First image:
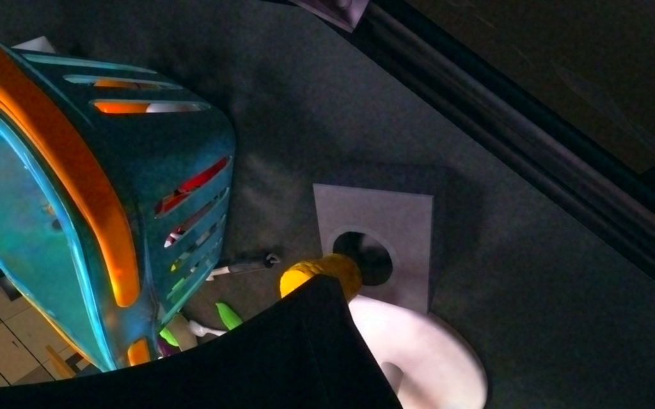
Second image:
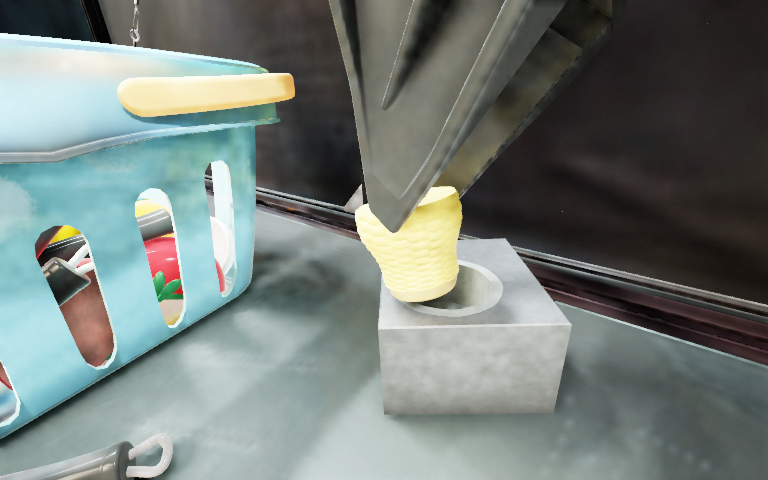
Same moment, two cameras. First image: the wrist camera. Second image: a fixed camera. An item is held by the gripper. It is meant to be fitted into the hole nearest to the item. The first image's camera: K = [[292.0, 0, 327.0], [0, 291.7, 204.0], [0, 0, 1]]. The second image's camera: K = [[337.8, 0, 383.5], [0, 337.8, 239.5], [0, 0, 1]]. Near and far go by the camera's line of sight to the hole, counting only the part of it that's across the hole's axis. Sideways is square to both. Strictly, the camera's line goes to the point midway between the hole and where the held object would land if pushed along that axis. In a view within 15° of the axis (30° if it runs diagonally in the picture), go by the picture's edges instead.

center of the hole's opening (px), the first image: (361, 259)
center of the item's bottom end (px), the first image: (345, 272)
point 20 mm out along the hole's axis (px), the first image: (346, 281)
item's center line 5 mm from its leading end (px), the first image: (339, 276)
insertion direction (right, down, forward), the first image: [0.48, -0.43, 0.77]
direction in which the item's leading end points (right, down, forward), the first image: [0.64, -0.28, 0.71]
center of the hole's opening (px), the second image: (444, 283)
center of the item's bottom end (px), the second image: (423, 287)
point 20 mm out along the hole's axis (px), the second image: (445, 239)
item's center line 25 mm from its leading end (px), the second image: (410, 226)
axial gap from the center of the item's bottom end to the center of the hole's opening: 4 mm
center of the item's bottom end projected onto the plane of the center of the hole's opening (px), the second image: (423, 295)
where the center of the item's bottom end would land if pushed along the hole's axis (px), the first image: (347, 268)
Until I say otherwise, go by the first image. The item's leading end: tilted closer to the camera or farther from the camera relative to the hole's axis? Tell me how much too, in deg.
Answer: farther, 1 degree
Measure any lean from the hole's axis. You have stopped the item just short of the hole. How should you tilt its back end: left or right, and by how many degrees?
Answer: Right, 13°
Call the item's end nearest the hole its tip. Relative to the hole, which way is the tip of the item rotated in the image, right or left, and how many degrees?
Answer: Right, 13 degrees
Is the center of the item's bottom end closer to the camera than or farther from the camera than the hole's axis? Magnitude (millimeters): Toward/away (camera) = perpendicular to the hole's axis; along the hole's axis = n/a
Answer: farther, 13 mm
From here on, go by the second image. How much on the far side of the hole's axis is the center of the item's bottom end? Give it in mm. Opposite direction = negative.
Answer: -10
